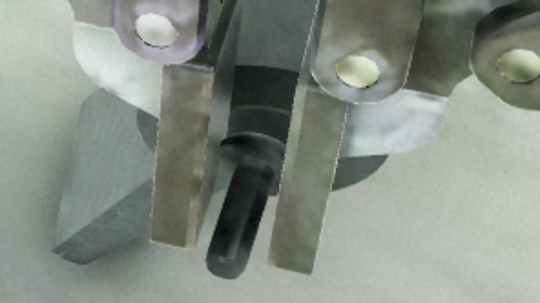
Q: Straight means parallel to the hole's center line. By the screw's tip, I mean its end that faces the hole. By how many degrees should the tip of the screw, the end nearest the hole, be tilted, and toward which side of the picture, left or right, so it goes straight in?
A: 9° to the left

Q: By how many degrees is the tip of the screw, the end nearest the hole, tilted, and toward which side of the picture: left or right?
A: 9° to the right

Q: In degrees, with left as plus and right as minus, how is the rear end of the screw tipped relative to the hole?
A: +9°

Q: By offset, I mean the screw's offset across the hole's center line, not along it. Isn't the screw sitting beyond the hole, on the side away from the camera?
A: No

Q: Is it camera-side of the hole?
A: Yes.
